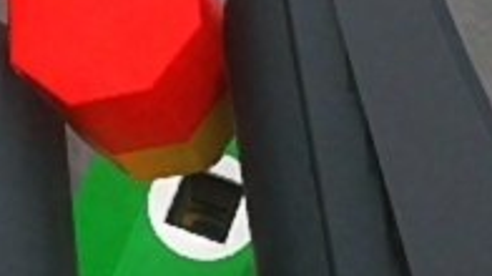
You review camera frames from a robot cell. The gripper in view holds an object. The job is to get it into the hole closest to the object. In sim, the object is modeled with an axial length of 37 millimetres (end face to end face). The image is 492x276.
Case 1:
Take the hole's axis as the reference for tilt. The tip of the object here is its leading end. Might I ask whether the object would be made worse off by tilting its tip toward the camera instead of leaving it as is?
No
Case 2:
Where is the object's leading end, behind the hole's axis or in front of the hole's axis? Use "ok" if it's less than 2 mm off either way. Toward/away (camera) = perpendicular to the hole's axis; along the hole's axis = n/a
ok
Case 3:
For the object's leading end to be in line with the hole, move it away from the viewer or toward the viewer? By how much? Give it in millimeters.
toward, 0.5 mm
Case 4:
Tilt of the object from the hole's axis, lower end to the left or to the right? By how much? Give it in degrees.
right, 13 deg
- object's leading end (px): [206, 152]
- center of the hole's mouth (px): [205, 204]
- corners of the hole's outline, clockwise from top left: [188, 168], [242, 188], [222, 241], [167, 219]
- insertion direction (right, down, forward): [0.06, 0.52, 0.85]
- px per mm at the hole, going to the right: 8.8
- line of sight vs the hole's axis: 20 deg
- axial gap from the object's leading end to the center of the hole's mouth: 14.0 mm
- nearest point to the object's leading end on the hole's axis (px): [206, 157]
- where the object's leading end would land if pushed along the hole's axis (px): [205, 200]
